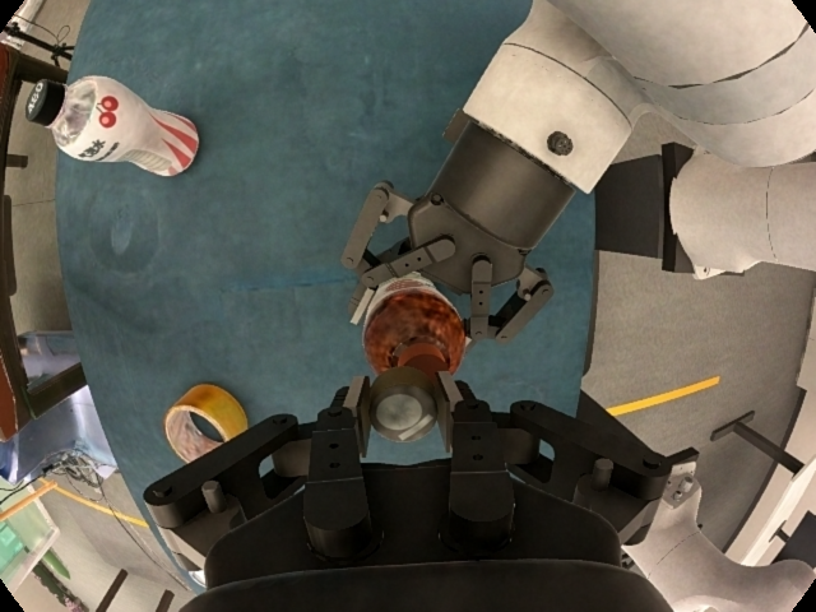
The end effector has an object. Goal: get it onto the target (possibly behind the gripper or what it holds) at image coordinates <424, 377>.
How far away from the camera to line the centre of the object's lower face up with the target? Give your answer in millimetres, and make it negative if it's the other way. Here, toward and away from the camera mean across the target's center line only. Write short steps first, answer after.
Leading end at (402, 396), target at (424, 377)
Gap along the axis ≈ 10.2 mm
Pushed straight on, it lands at (401, 386)
Its miss has a component of 4.1 px away from the camera
Scale that way ≈ 1.82 px/mm
Offset = 4.1 / 1.82 = 2.3 mm
=> -2.3
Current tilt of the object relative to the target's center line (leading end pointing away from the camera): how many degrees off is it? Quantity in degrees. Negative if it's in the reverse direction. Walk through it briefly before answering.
Leading end at (402, 396)
10 mm back along its center line: (403, 406)
If it were straight, that would be at (403, 406)
The difference has a component of 0.2 px toward the camera
At about 1.96 px/mm, that's 0.2 / 1.96 = 0.1 mm
Its back end leans asin(0.1 / 10) = 1° that way, so its leading end points away from the camera
=> 1
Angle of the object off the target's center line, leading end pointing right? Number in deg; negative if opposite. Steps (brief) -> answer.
Leading end at (402, 396)
10 mm back along its center line: (403, 406)
If it were straight, that would be at (403, 406)
The difference has a component of 0.7 px left
At about 2.28 px/mm, that's 0.7 / 2.28 = 0.3 mm
Its back end leans asin(0.3 / 10) = 2° that way, so its leading end points right
=> 2
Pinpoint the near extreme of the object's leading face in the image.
(395, 366)
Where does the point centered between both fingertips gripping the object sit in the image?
(402, 398)
